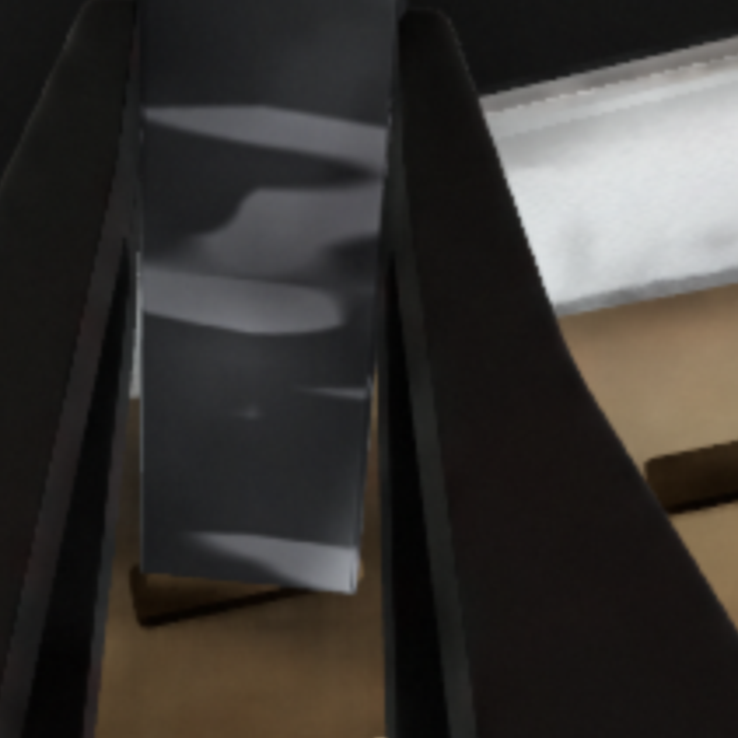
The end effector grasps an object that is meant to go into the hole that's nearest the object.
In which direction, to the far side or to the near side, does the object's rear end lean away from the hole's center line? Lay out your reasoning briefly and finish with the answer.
If it were straight, the object would be seen about 17° from end-on
It's seen about 40° from end-on
Its rear end leans 40 - 17 = 23° to the far side, so its leading end points to the near side
Answer: Far side

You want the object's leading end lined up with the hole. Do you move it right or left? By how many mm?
Left, 0.3 mm

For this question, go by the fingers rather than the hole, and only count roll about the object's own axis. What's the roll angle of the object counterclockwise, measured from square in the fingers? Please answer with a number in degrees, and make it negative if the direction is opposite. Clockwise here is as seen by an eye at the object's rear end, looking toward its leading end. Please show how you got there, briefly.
Across its leading end, its midline runs from (142, 560) to (357, 582)
Square in the fingers, that would run from (141, 568) to (357, 573)
So it's rolled about 6° clockwise
Answer: -6

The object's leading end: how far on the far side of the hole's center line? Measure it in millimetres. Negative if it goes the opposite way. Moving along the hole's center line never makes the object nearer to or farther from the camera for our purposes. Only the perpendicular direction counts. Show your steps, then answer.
Leading end at (250, 571), hole at (246, 574)
Gap along the axis ≈ 9.2 mm
Pushed straight in, it lands at (247, 602)
Its miss has a component of 27.9 px to the near side
Scale that way ≈ 11.12 px/mm
Offset = 27.9 / 11.12 = 2.5 mm
Answer: -2.5

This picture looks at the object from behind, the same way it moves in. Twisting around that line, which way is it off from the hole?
Clockwise.

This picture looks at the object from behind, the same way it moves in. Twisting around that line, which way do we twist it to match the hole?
Counterclockwise.

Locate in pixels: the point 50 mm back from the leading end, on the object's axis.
(269, 85)

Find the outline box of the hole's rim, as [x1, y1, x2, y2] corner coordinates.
[125, 520, 366, 630]

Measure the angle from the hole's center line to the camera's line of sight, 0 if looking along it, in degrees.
17°

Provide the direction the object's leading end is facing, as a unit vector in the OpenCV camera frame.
[-0.09, 0.77, 0.63]

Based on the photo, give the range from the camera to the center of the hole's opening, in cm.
18.1 cm

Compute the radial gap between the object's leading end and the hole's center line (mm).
2.5 mm
